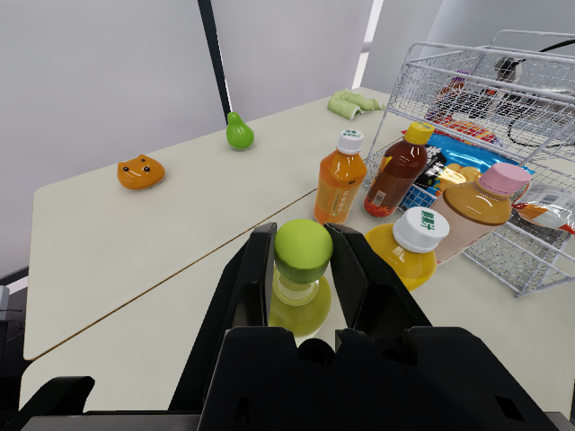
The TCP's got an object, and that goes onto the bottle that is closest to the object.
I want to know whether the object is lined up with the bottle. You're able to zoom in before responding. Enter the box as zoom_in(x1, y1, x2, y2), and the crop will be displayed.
zoom_in(230, 210, 330, 310)
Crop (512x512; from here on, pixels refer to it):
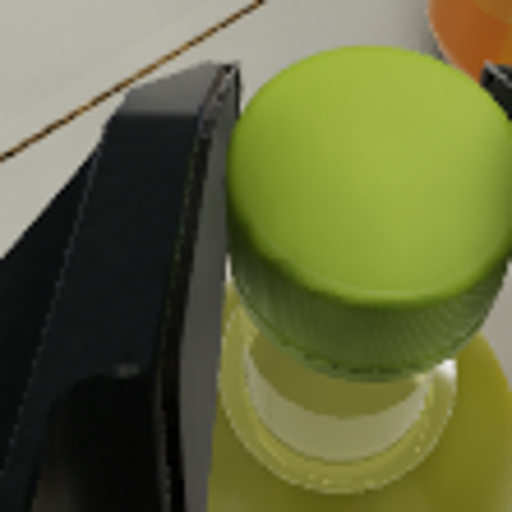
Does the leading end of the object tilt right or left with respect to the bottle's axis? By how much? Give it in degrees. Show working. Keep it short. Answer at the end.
Leading end at [363, 247]
10 mm back along its center line: [370, 201]
If it were straight, that would be at [369, 201]
The difference has a component of 1.4 px right
At about 10.03 px/mm, that's 1.4 / 10.03 = 0.1 mm
Its tail end leans asin(0.1 / 10) = 1° that way, so its leading end points left
Final answer: left, 1°
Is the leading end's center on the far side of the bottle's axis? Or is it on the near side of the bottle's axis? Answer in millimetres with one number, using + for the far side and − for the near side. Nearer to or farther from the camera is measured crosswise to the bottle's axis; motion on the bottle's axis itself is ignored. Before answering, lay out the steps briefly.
Leading end at [363, 247], bottle at [342, 313]
Gap along the axis ≈ 14.1 mm
Pushed straight on, it lands at [357, 301]
Its miss has a component of 13.6 px to the far side
Scale that way ≈ 7.99 px/mm
Offset = 13.6 / 7.99 = 1.7 mm
Final answer: +1.7
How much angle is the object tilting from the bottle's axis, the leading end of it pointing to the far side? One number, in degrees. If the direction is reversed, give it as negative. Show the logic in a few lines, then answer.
If it were straight, the object would be seen about 27° from end-on
It's seen about 27° from end-on
Its tail end leans 27 - 27 = 0°
Final answer: 0
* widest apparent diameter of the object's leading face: 273 px
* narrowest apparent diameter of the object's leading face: 247 px
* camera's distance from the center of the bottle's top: 11.5 cm
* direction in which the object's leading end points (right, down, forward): [-0.01, 0.64, 0.77]
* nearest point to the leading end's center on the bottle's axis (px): [347, 259]
